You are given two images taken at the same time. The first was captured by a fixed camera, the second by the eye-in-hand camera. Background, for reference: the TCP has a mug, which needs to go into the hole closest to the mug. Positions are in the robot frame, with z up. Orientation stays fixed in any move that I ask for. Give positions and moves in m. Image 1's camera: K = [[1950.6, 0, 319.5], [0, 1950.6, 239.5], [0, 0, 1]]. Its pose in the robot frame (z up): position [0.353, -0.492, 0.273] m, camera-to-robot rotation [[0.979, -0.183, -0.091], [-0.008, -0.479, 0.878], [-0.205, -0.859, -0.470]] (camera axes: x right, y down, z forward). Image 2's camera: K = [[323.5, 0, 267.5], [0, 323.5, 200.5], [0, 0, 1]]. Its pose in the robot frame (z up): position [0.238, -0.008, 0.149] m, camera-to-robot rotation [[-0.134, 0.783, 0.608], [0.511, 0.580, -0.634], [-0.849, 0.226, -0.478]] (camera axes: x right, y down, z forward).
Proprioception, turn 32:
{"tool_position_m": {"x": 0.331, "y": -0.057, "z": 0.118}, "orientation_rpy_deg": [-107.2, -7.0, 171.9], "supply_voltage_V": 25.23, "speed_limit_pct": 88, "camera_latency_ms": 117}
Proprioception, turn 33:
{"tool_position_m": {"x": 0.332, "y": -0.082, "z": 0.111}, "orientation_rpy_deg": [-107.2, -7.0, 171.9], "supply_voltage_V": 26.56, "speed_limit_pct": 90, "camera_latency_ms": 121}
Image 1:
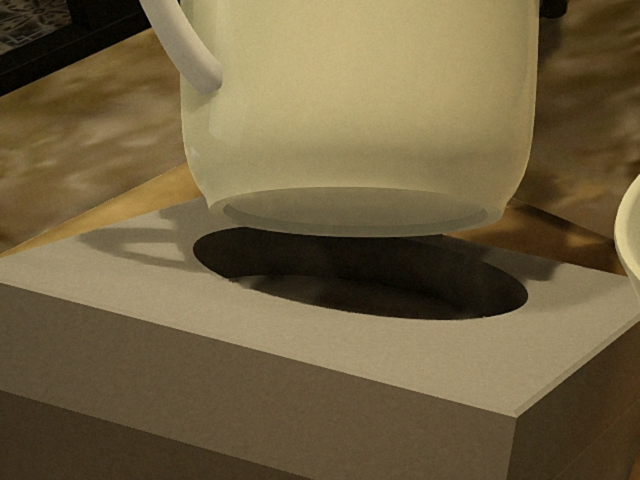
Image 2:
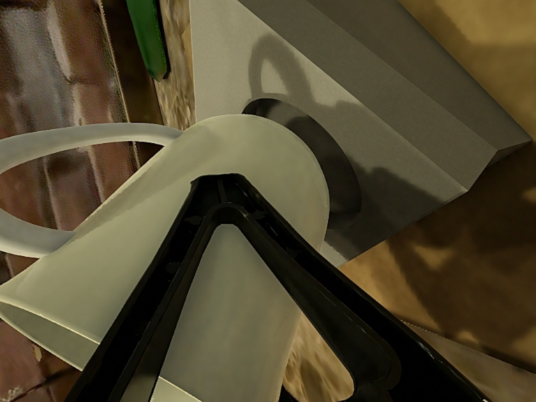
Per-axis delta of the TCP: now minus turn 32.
{"x": 0.001, "y": -0.025, "z": -0.007}
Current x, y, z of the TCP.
{"x": 0.332, "y": -0.082, "z": 0.111}
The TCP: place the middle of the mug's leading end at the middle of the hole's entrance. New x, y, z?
{"x": 0.330, "y": -0.077, "z": 0.094}
